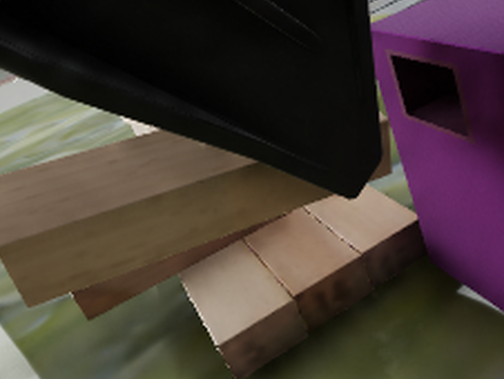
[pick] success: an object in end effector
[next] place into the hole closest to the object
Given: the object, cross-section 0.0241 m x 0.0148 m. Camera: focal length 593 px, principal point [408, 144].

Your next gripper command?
Tilt the object's rear end 8 degrees down in the image, pivoting on its leading end. Turn it 12 degrees counterclockwise, as seen from its rear end. Then guide it straight in.

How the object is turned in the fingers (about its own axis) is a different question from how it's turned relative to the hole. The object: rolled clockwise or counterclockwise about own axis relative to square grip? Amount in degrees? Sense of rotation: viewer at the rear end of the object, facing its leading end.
Clockwise, 6 degrees

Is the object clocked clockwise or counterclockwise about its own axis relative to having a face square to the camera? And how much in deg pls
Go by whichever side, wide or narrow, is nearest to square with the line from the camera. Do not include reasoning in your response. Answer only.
Clockwise, 34 degrees
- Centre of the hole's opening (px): [427, 93]
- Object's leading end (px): [366, 124]
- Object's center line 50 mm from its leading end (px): [147, 195]
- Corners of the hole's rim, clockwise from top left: [390, 54], [452, 68], [468, 137], [406, 114]
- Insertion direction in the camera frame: [0.80, -0.43, 0.41]
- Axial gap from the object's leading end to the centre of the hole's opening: 18.2 mm
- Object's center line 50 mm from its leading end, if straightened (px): [161, 227]
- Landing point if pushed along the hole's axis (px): [426, 93]
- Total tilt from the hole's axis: 8 degrees
